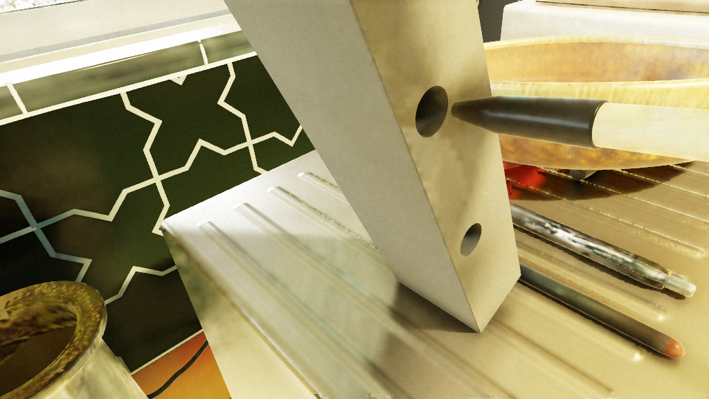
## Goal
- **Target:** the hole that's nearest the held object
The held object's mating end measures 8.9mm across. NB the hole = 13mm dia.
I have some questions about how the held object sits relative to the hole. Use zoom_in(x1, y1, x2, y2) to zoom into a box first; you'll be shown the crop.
zoom_in(410, 0, 630, 220)
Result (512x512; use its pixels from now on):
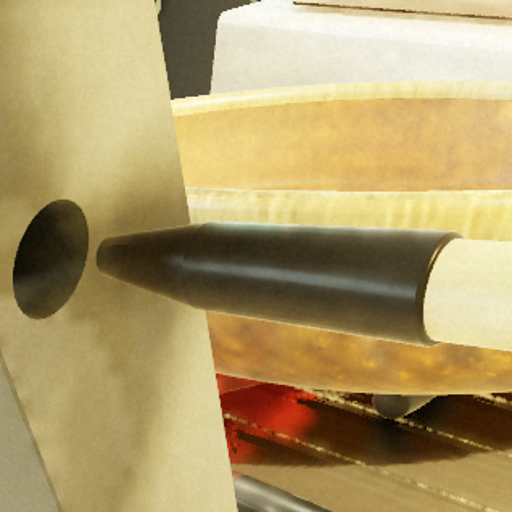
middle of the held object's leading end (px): (106, 255)
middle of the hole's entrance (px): (51, 260)
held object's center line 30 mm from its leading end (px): (396, 285)
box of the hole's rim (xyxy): [12, 199, 88, 319]
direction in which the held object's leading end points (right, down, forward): [-0.62, -0.24, 0.75]
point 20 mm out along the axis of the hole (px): (220, 306)
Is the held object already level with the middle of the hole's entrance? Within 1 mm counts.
no
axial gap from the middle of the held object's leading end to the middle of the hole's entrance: 5.1 mm
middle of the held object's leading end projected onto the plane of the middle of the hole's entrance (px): (67, 245)
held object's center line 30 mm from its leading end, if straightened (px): (399, 331)
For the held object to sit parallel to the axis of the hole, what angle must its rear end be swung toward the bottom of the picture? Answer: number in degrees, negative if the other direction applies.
+7
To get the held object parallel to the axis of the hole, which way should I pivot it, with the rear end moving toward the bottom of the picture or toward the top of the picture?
down
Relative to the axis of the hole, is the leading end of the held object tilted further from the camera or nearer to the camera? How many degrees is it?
further, 7 degrees
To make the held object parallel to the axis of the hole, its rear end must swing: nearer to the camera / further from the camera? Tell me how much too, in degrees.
further, 7 degrees
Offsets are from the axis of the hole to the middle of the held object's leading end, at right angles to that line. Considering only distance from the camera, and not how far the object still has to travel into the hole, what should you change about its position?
Move it closer to the camera
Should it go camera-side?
Yes.
